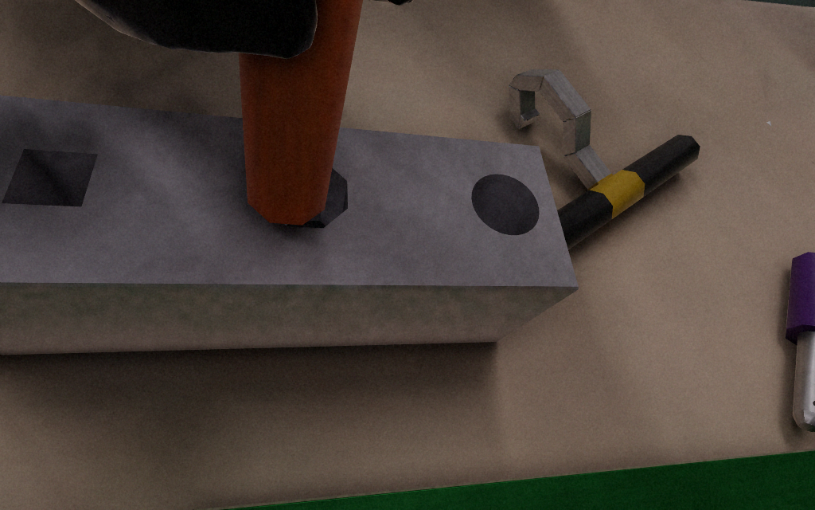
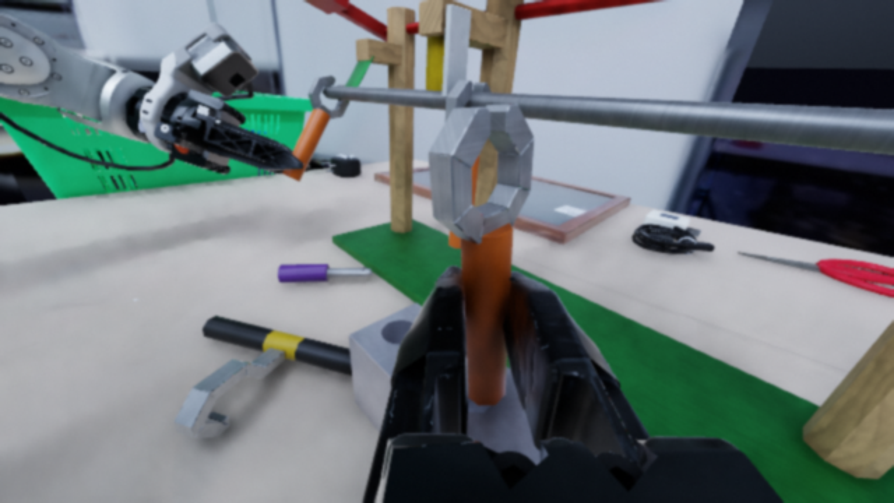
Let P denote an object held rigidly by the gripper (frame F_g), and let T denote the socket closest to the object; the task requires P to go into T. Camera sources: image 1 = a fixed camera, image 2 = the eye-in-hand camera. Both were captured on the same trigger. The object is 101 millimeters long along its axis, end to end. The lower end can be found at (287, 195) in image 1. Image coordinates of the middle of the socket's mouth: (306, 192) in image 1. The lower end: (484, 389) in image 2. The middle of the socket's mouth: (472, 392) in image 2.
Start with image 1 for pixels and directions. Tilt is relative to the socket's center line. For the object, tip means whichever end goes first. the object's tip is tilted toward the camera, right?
yes

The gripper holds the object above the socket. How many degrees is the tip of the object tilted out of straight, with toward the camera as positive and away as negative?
+5.0°

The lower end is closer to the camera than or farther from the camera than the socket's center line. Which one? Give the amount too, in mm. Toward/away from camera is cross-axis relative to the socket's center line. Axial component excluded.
3 mm closer

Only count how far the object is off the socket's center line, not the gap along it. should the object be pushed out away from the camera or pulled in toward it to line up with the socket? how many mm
pushed out away from the camera, 3 mm

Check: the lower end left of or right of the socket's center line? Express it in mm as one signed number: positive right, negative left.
-4
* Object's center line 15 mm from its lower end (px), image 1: (291, 141)
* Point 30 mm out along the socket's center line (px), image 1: (307, 80)
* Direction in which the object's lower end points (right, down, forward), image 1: [-0.27, 0.52, 0.81]
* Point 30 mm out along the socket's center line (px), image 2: (480, 333)
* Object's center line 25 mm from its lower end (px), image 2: (485, 340)
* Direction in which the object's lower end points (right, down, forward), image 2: [0.05, 0.89, 0.45]
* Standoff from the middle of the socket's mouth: 3 mm
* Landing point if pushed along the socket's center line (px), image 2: (484, 394)
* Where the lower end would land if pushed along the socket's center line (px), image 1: (288, 202)

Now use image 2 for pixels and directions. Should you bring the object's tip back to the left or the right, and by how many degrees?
The left, 6.1°
